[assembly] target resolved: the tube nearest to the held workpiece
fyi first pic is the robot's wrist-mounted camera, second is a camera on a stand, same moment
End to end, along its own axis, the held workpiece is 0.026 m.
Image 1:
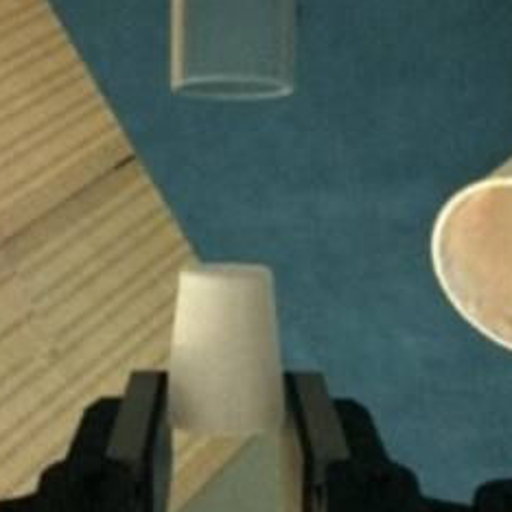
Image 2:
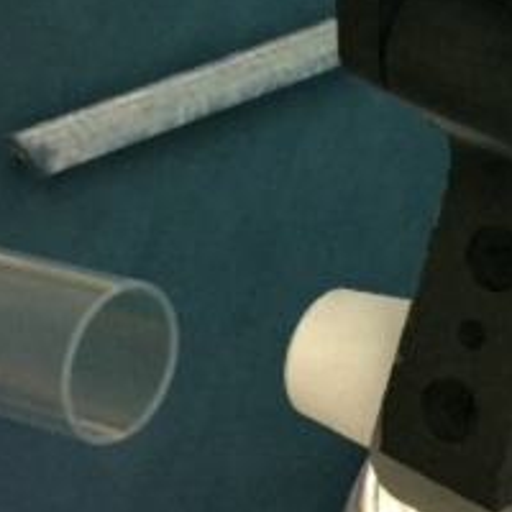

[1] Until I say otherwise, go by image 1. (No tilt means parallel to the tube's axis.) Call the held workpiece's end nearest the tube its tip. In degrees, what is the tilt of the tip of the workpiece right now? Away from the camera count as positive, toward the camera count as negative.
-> -4°

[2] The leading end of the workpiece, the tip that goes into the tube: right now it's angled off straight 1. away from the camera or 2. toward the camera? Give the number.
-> 2

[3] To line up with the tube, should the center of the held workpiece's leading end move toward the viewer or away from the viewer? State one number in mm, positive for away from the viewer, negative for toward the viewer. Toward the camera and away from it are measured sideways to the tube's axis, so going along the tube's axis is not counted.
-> 8

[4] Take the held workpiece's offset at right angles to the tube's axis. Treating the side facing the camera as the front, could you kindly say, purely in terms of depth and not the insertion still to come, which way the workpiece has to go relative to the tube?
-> Toward the back
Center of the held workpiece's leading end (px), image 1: (226, 267)
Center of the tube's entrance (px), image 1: (232, 91)
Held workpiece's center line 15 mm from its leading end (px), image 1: (225, 356)
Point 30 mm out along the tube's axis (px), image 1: (230, 267)
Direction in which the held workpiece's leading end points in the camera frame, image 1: [0.01, -0.98, -0.19]
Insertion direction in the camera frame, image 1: [0.01, -0.99, -0.12]
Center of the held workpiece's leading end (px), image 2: (321, 349)
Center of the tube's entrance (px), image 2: (125, 363)
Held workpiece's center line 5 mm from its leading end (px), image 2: (356, 361)
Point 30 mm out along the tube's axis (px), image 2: (319, 415)
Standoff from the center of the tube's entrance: 30 mm
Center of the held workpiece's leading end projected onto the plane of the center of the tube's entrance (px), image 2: (127, 301)
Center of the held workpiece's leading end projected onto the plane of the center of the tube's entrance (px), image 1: (229, 83)

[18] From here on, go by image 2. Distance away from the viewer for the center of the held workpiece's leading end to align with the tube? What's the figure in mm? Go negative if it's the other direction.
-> 3

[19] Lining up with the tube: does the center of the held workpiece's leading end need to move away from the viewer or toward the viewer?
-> Away
